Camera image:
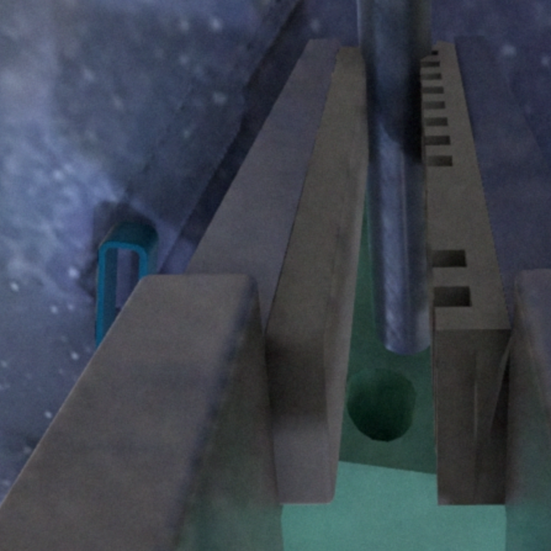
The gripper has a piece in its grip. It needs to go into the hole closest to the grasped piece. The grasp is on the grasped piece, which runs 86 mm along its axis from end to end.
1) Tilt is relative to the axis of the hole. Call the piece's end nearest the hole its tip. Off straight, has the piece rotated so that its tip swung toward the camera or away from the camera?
Away from the camera

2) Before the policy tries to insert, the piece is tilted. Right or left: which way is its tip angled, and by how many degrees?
Right, 11 degrees

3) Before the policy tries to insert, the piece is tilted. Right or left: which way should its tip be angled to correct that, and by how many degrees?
Left, 11 degrees

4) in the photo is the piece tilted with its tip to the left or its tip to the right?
right

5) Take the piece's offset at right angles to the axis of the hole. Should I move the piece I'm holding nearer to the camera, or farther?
I should move it nearer.

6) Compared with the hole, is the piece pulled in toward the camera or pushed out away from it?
Pushed out

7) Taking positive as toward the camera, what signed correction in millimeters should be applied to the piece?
+5 mm

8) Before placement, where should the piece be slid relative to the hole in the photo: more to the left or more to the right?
It should be slid more to the left.

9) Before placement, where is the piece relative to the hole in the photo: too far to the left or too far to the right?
It's too far to the right.

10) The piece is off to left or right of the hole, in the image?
Right
